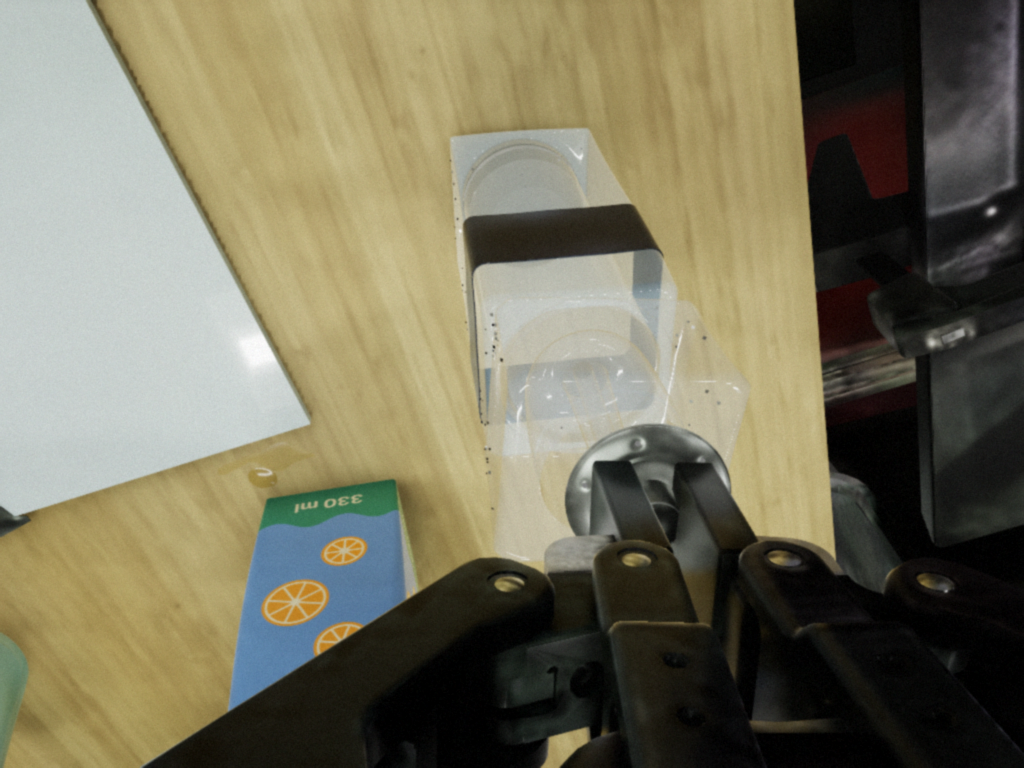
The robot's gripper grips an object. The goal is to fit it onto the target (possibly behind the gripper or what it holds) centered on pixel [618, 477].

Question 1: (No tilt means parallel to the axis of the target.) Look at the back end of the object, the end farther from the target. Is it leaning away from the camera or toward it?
Toward it

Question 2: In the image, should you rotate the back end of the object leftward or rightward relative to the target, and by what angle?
Rightward, 2.1°

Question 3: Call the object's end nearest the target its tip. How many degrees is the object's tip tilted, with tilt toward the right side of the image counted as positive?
2.1°
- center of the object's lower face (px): [647, 497]
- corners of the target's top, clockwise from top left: [511, 378], [756, 378], [708, 560], [494, 565]
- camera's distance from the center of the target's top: 18.0 cm
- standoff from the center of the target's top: 7 mm
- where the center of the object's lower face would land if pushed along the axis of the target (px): [639, 474]
